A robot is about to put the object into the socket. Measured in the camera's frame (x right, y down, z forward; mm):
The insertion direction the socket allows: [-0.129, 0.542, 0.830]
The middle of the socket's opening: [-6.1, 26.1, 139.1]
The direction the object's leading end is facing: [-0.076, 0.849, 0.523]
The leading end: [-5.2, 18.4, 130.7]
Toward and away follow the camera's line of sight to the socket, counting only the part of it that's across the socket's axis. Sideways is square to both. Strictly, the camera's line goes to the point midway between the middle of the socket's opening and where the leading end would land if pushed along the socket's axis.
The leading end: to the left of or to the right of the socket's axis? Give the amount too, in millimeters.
left, 0.9 mm

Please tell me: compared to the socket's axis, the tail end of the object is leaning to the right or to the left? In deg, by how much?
left, 6.9°

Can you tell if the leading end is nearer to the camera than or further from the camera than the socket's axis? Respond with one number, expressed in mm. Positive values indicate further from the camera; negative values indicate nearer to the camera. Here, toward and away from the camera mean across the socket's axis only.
+1.8

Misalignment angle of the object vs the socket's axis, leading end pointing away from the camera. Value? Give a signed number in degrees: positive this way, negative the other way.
-24.4
